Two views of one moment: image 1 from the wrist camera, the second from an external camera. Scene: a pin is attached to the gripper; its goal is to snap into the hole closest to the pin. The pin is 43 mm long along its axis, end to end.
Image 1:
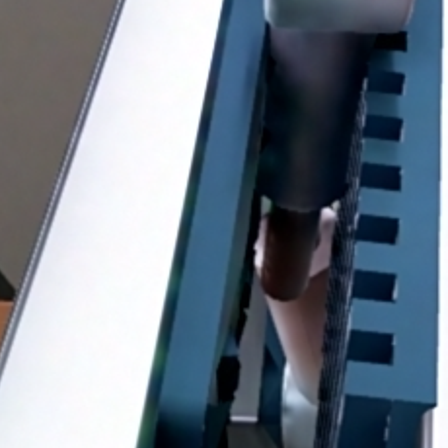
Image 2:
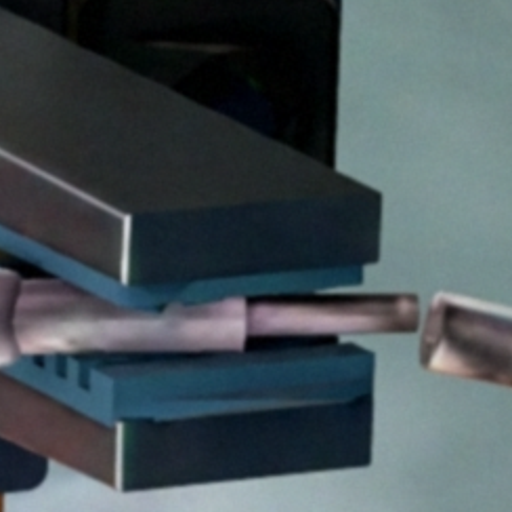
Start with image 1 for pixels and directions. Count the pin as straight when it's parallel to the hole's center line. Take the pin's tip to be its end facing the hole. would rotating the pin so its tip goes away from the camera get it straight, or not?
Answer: no

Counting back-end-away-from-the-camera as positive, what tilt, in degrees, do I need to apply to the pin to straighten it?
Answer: 4.0 degrees

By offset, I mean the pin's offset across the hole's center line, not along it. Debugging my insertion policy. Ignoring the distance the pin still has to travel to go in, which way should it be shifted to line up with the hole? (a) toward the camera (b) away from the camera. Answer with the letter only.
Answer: b

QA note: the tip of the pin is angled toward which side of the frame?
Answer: Left

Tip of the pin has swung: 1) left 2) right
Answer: 1

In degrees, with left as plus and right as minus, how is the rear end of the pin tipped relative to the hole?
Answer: -10.5°

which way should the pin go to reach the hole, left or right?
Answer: right

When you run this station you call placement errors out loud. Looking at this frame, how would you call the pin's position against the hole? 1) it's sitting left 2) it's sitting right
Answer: 1

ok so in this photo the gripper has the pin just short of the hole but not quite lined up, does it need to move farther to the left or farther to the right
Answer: farther to the right
